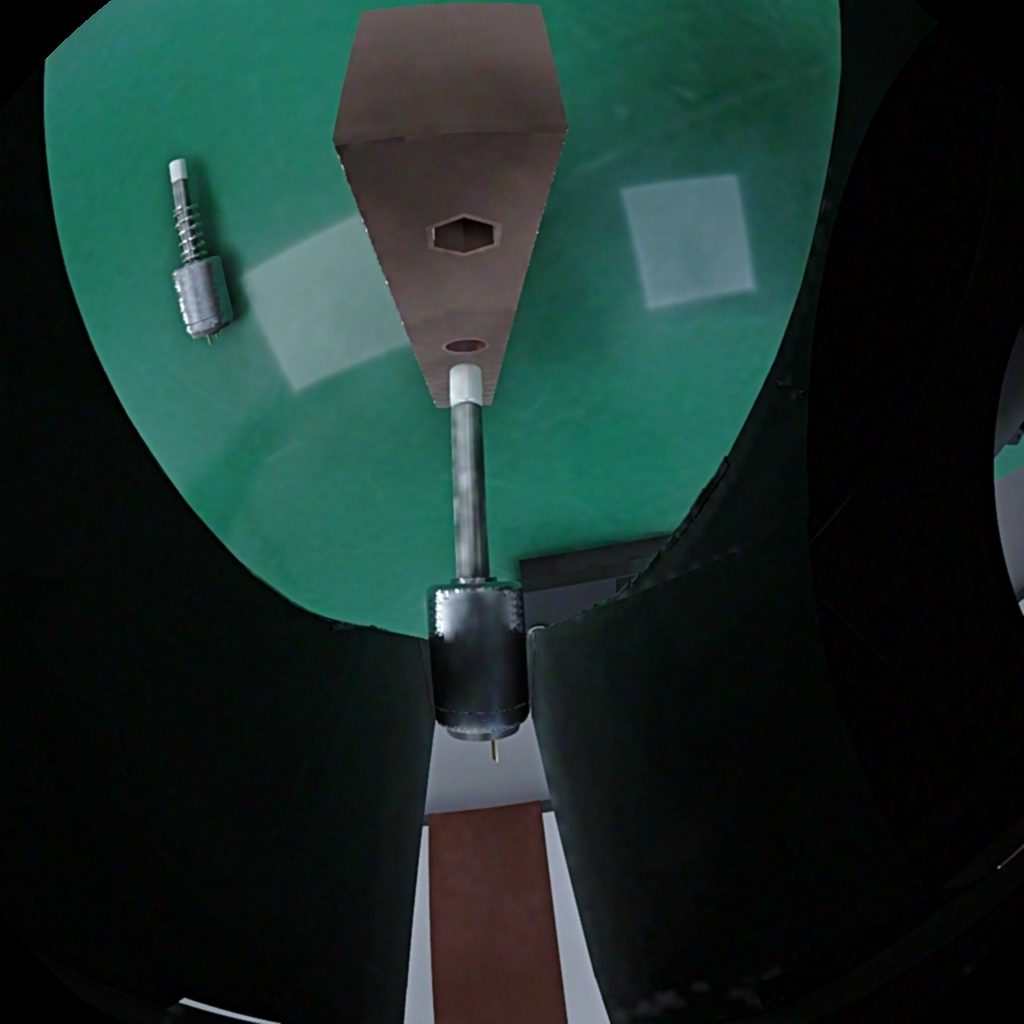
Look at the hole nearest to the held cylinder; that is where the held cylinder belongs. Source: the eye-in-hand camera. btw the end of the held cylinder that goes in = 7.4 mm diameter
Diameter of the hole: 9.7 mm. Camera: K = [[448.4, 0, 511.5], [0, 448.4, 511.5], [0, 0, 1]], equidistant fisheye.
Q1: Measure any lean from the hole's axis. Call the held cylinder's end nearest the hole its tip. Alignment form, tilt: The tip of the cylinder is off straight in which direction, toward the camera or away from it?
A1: The tip is off straight by 12° away from the camera.
